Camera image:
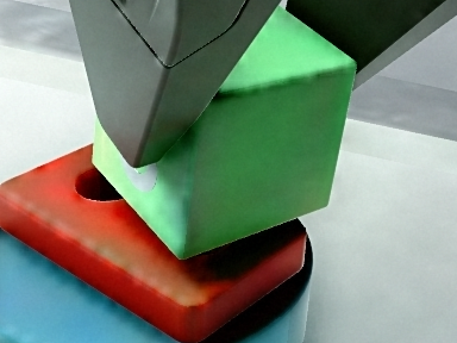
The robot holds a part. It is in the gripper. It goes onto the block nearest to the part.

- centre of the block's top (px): (152, 206)
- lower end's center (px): (211, 186)
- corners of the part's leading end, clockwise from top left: (89, 164), (236, 124), (330, 208), (179, 264)
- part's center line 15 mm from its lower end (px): (222, 106)
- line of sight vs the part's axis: 54.0°
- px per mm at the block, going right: 6.7
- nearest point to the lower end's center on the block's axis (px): (153, 191)
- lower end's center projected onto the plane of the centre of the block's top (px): (210, 201)

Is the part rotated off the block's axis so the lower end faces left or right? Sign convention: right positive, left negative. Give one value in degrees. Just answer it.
-3.1

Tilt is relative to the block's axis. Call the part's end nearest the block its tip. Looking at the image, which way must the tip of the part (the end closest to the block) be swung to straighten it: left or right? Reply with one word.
right

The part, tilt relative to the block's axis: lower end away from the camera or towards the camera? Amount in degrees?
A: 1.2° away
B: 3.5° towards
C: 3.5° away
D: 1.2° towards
C

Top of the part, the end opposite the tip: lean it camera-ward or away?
Away

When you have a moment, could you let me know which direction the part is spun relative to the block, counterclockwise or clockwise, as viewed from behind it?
Clockwise

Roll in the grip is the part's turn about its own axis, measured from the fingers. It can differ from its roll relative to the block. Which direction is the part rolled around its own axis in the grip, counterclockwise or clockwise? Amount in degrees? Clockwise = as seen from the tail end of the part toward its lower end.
clockwise, 2.2°

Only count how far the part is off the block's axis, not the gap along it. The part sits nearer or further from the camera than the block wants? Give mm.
Further, 1.4 mm.

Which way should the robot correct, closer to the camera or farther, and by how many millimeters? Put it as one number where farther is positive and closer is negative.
-1.4 mm
